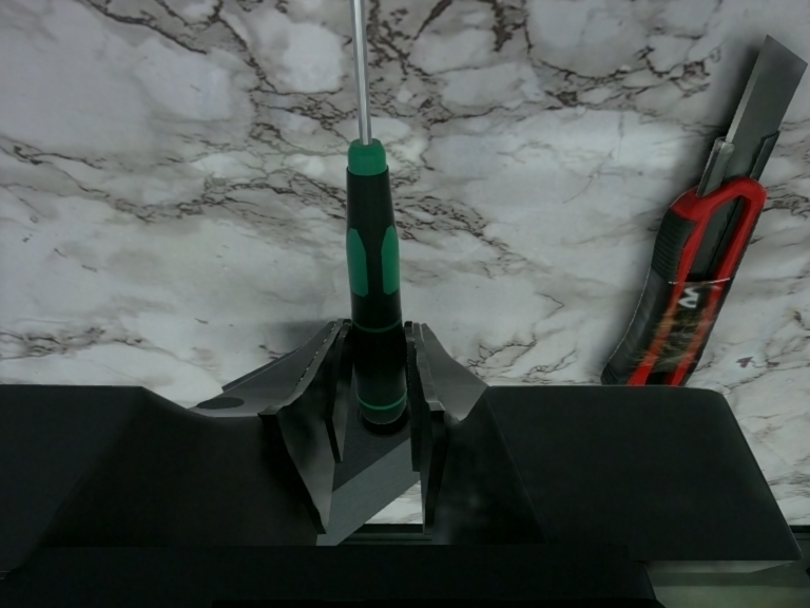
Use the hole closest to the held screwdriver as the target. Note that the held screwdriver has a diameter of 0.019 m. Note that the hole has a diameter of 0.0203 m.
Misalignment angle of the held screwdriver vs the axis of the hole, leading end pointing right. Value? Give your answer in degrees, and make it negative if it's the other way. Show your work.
Leading end at (382, 407)
50 mm back along its center line: (376, 310)
If it were straight, that would be at (375, 311)
The difference has a component of 1.0 px right
At about 3.15 px/mm, that's 1.0 / 3.15 = 0.3 mm
Its back end leans asin(0.3 / 50) = 0° that way
=> 0
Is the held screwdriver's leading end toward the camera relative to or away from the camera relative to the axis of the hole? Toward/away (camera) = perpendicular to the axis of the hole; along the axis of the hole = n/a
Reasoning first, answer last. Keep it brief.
Leading end at (382, 407), hole at (384, 413)
Gap along the axis ≈ 6.5 mm
Pushed straight in, it lands at (383, 417)
Its miss has a component of 4.1 px toward the camera
Scale that way ≈ 2.08 px/mm
Offset = 4.1 / 2.08 = 2.0 mm
=> Toward
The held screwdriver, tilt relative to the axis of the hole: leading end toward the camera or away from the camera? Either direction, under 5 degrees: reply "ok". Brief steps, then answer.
If it were straight, the held screwdriver would be seen about 36° from end-on
It's seen about 37° from end-on
Its back end leans 37 - 36 = 1° away from the camera, so its leading end points toward the camera
=> ok
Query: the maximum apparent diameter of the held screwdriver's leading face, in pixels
43 px
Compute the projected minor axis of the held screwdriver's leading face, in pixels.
35 px
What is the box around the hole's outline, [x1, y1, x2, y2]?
[359, 393, 409, 435]
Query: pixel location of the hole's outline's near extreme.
(386, 435)
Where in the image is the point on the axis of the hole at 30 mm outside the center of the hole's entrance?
(381, 363)
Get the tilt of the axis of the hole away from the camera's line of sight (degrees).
36 degrees
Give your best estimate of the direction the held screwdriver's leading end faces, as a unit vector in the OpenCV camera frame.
[0.01, 0.77, 0.64]
